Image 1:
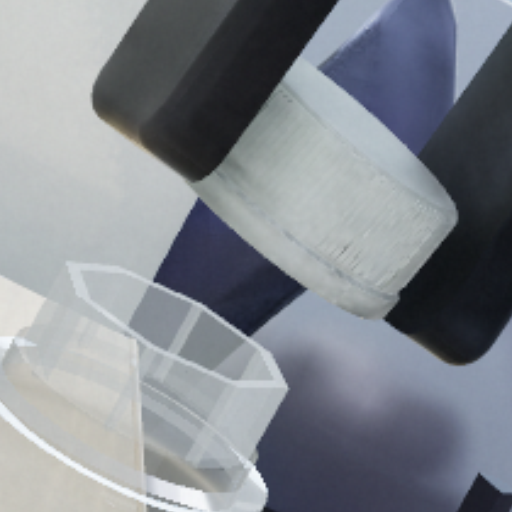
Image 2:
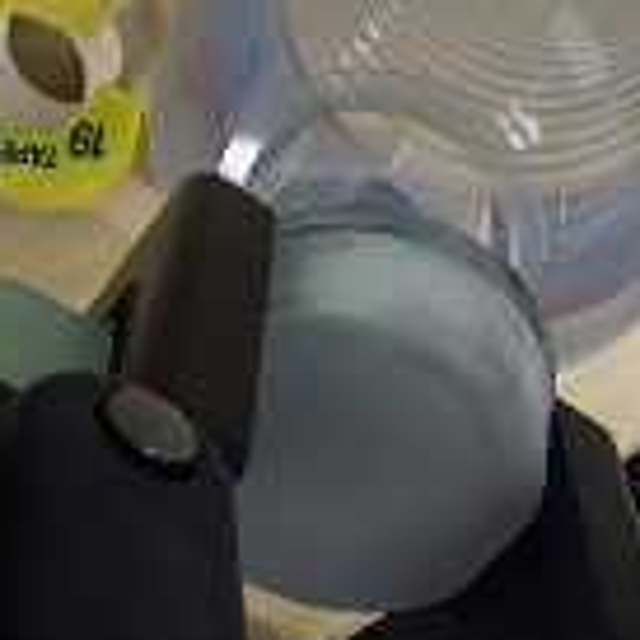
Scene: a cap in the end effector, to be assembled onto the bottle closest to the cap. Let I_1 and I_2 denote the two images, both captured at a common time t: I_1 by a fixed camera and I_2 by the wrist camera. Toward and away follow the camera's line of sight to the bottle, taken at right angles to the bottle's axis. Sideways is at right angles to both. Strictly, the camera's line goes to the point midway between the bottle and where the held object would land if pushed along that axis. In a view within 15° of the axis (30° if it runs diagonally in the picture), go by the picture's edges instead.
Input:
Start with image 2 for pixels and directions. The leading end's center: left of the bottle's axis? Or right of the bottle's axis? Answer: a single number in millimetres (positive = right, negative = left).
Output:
4

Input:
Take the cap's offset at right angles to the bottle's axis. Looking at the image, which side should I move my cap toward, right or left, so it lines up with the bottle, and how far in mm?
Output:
Left, 4 mm

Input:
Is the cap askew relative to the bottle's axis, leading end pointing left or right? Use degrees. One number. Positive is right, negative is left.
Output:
-9

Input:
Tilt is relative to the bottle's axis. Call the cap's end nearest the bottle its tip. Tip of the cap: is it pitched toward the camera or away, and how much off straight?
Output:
Toward, 7°

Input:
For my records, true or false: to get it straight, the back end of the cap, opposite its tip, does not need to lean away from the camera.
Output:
True
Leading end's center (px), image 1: [265, 217]
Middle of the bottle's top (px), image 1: [177, 325]
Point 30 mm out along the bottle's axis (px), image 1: [333, 44]
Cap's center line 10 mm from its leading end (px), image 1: [334, 138]
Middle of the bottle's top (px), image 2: [346, 286]
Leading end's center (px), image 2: [364, 362]
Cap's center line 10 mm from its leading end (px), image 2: [349, 451]
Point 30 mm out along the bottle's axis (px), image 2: [244, 481]
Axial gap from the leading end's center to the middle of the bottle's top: 12 mm
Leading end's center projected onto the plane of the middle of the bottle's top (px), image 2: [396, 292]
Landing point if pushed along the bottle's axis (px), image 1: [203, 328]

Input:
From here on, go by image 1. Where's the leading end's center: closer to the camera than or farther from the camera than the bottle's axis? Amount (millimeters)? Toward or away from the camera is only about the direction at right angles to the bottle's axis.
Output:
3 mm farther

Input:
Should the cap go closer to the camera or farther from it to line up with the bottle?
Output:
Closer

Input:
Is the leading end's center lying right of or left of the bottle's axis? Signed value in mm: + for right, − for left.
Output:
2

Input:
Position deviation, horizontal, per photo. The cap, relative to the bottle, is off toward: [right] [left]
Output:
Right
